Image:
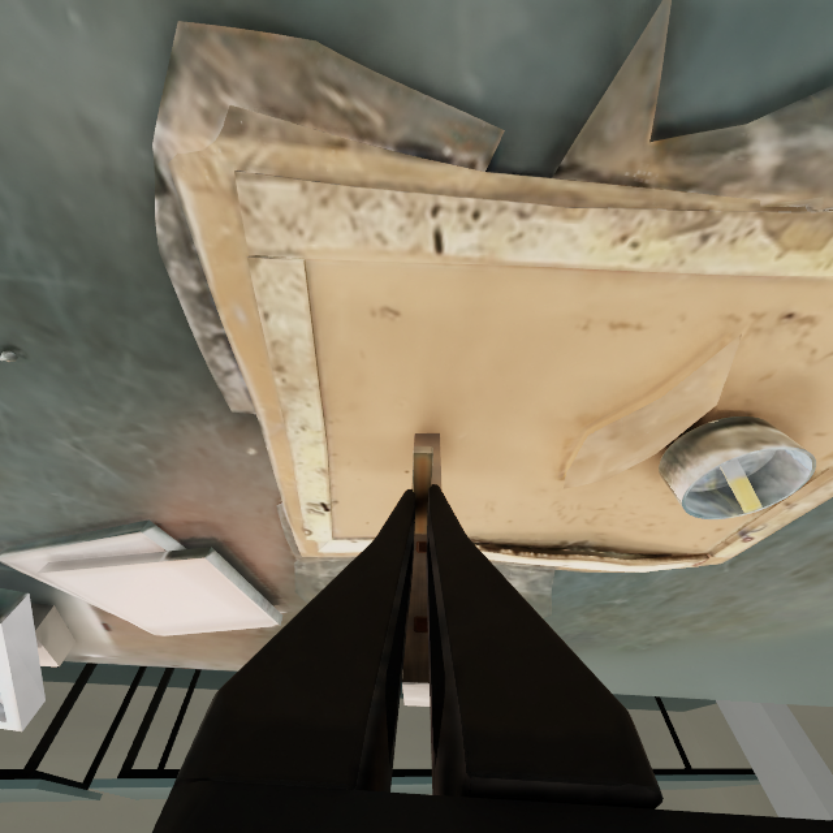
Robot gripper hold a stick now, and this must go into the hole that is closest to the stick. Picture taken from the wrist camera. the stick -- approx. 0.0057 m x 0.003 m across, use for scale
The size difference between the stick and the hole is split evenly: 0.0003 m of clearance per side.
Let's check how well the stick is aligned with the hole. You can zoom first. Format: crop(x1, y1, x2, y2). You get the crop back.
crop(340, 460, 480, 600)
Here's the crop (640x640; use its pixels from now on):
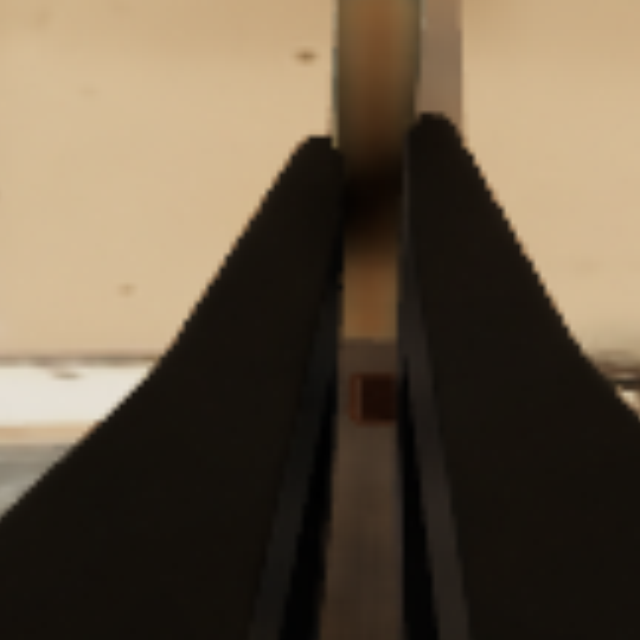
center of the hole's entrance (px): (396, 398)
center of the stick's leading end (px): (369, 325)
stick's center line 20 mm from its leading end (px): (373, 179)
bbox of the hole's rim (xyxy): [356, 376, 437, 421]
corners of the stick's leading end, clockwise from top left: (334, 308), (404, 310), (404, 344), (333, 342)
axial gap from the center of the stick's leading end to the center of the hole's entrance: 0.0027 m
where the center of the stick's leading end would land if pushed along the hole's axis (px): (369, 344)
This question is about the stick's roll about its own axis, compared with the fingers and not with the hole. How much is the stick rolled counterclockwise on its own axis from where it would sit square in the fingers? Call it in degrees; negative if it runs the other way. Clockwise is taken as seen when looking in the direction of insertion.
1
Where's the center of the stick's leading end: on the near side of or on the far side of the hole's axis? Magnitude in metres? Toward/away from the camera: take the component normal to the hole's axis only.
0.0047 m to the far side
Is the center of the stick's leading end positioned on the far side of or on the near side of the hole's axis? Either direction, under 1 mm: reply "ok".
far side
